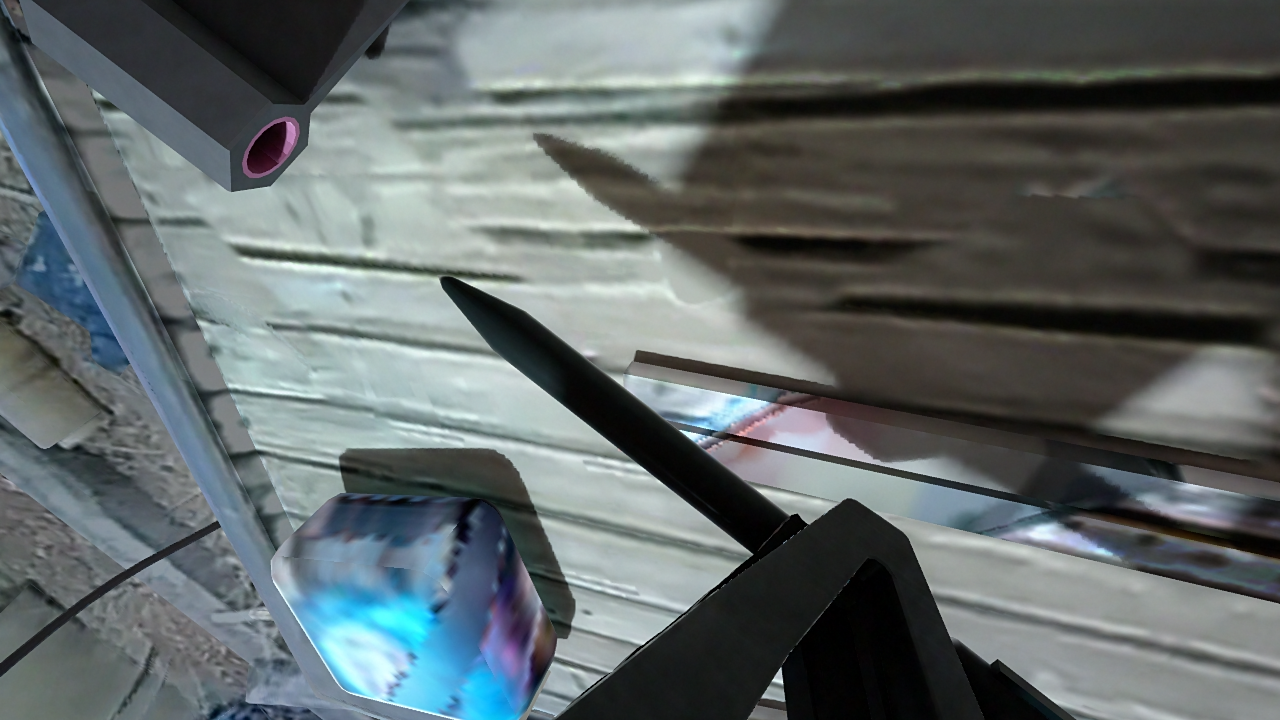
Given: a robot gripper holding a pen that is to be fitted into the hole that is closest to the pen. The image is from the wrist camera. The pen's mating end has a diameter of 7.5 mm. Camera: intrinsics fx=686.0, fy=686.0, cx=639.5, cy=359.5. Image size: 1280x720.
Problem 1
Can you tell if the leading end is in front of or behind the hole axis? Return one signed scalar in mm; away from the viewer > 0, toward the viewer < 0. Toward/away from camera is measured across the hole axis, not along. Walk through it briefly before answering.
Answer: Leading end at (437, 275), hole at (271, 147)
Gap along the axis ≈ 29.6 mm
Pushed straight in, it lands at (273, 148)
Its miss has a component of 1.4 px away from the viewer
Scale that way ≈ 3.58 px/mm
Offset = 1.4 / 3.58 = 0.4 mm
=> 0.4

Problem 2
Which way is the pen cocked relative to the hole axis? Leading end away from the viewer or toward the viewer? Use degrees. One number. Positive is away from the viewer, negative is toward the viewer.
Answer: 9

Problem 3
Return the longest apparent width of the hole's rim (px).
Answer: 63

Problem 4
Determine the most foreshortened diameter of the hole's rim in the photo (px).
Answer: 33

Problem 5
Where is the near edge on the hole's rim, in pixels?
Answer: (257, 137)

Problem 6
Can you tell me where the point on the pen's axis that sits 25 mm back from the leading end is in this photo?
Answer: (568, 376)
